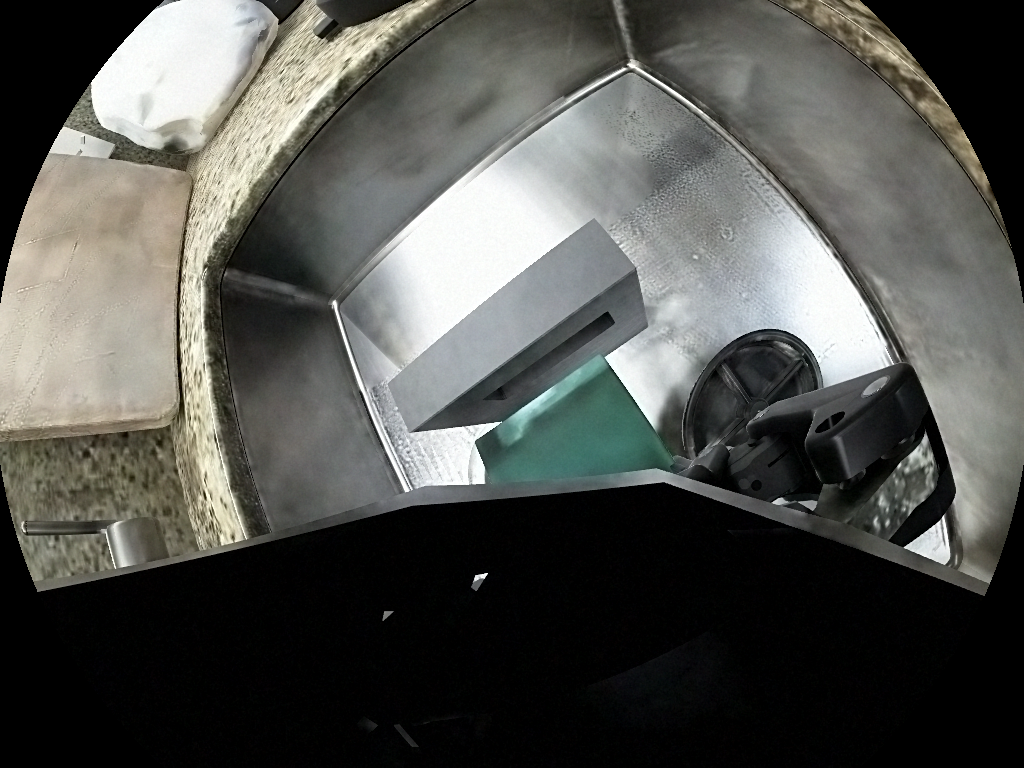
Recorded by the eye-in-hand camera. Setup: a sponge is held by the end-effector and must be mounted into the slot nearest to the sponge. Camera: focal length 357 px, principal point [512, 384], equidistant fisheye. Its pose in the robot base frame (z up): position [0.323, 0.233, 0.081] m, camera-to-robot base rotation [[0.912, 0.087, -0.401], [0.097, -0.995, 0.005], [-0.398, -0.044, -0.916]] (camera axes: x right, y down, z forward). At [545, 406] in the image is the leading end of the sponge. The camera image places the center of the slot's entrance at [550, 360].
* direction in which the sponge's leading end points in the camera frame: [-0.38, -0.74, 0.55]
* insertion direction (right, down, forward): [-0.49, -0.84, 0.25]
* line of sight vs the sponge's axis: 62.2 deg
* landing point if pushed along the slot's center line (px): [526, 374]
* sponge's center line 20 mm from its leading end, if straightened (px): [566, 442]
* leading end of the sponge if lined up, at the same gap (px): [569, 391]

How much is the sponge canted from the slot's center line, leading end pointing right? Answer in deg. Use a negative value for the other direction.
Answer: 1.1

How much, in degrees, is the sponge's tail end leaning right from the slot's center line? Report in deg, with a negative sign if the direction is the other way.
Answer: -1.1

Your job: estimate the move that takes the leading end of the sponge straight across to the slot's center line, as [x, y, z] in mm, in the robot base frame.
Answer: [10.3, 8.0, -3.8]

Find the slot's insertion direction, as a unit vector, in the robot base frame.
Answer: [-0.62, 0.79, 0.00]

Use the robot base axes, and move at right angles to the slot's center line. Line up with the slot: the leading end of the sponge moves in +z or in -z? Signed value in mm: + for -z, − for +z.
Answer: 4

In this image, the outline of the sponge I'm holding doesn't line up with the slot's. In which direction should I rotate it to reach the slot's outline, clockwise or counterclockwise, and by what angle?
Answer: Counterclockwise, 3.4°.

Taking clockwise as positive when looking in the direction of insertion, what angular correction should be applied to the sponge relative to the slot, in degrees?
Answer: -3.4°

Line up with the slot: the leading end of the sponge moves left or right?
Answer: right

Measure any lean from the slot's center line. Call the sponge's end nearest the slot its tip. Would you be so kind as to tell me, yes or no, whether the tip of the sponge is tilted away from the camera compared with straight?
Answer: Yes

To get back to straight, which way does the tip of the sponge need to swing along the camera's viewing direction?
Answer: Toward the camera

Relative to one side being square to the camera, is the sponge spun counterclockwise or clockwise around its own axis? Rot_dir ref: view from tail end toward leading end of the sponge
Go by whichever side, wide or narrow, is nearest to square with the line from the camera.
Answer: counterclockwise
